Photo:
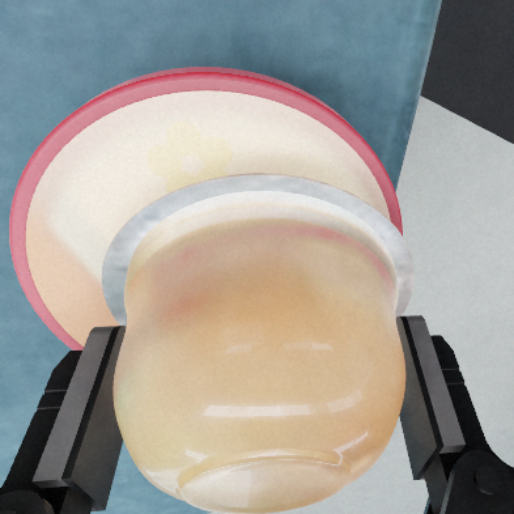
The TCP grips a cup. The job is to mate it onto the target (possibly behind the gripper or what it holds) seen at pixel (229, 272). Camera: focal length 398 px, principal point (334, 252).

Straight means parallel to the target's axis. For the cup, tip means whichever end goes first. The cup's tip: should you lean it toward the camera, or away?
away
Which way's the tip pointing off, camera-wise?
Toward the camera.
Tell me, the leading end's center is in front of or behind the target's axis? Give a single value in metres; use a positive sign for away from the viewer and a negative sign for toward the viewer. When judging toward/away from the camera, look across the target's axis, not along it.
+0.0063
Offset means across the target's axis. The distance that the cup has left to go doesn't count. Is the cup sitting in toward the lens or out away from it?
out
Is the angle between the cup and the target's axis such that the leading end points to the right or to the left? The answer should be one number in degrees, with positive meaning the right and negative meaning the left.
+5
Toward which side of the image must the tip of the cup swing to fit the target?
Left
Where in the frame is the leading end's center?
(270, 306)
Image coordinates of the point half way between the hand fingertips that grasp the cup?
(268, 333)
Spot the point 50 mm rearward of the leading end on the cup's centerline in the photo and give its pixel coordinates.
(269, 478)
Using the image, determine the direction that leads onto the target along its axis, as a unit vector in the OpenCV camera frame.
[-0.21, -0.53, 0.82]
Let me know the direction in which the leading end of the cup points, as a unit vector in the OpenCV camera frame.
[-0.11, -0.68, 0.73]
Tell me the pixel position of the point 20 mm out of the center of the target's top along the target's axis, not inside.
(228, 312)
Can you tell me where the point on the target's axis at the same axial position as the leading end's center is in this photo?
(228, 293)
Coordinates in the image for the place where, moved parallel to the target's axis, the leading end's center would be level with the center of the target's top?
(267, 284)
